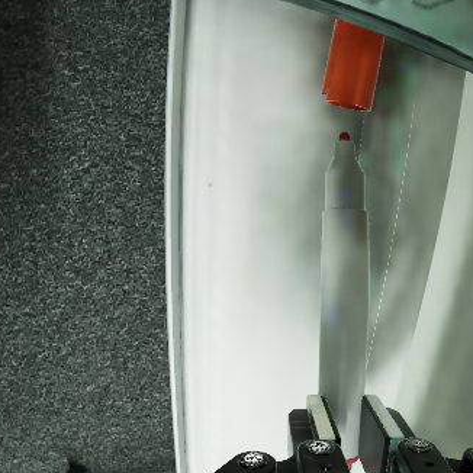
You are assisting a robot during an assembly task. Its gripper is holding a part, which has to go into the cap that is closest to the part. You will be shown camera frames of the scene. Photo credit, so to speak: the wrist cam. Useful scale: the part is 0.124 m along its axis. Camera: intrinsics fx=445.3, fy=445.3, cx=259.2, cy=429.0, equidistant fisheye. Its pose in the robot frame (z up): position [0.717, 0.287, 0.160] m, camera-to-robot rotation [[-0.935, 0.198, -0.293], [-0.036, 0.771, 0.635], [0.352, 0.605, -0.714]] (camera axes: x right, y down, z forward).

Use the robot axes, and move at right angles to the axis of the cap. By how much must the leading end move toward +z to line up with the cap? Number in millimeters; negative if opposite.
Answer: -0.3

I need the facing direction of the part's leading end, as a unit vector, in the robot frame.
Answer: [-0.10, -0.93, -0.35]

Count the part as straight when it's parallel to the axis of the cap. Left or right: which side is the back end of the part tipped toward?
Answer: Right

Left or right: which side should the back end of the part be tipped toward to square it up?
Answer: Left

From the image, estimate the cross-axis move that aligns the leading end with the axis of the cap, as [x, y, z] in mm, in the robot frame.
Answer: [0.5, -0.1, -0.3]

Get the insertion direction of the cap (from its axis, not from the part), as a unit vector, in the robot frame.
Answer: [-0.14, -0.99, -0.01]

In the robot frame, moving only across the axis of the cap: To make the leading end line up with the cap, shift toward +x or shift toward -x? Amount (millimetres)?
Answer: 0.5 mm +x

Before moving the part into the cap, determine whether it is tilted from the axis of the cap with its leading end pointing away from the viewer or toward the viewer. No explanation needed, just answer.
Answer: Away

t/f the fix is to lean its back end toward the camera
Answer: false
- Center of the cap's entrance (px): (348,106)
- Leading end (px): (344,132)
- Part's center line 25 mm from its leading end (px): (345,198)
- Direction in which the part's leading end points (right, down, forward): [0.00, -0.95, -0.31]
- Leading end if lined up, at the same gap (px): (342,132)
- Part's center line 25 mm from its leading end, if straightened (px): (330,197)
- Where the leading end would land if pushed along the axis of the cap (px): (349,106)
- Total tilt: 20 deg
